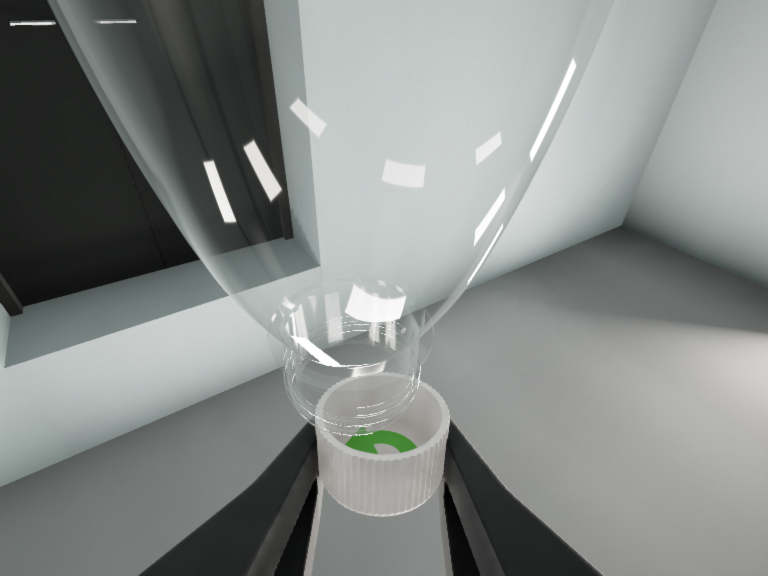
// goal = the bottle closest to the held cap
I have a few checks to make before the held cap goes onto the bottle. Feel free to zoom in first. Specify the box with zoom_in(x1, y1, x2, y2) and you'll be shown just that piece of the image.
zoom_in(180, 226, 530, 576)
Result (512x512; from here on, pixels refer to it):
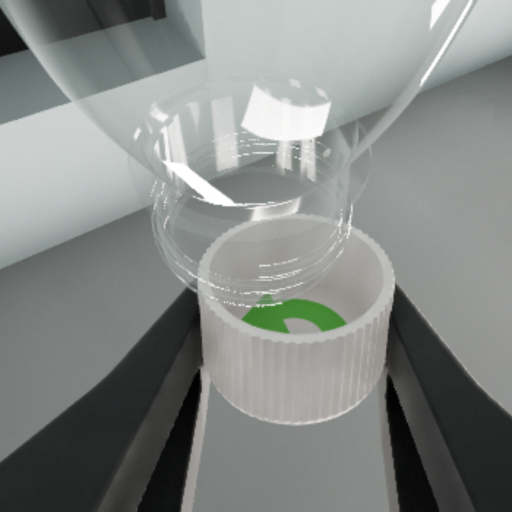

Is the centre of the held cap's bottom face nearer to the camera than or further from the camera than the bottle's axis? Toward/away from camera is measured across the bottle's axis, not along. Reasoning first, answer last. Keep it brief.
Leading end at (296, 268), bottle at (254, 229)
Gap along the axis ≈ 8.4 mm
Pushed straight on, it lands at (297, 234)
Its miss has a component of 5.8 px nearer to the camera
Scale that way ≈ 5.19 px/mm
Offset = 5.8 / 5.19 = 1.1 mm
=> Nearer

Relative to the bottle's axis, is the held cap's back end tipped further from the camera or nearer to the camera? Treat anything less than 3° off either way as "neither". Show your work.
Leading end at (296, 268)
10 mm back along its center line: (294, 317)
If it were straight, that would be at (295, 304)
The difference has a component of 14.0 px nearer to the camera
At about 5.32 px/mm, that's 14.0 / 5.32 = 2.6 mm
Its back end leans asin(2.6 / 10) = 15° that way, so its leading end points further from the camera
=> Nearer

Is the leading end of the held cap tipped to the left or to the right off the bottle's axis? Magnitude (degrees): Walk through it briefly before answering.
Leading end at (296, 268)
10 mm back along its center line: (294, 317)
If it were straight, that would be at (295, 304)
The difference has a component of 0.6 px to the left
At about 5.9 px/mm, that's 0.6 / 5.9 = 0.1 mm
Its back end leans asin(0.1 / 10) = 1° that way, so its leading end points to the right
=> Right, 1°
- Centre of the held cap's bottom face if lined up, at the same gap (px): (255, 263)
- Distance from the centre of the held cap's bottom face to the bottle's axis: 6.7 mm
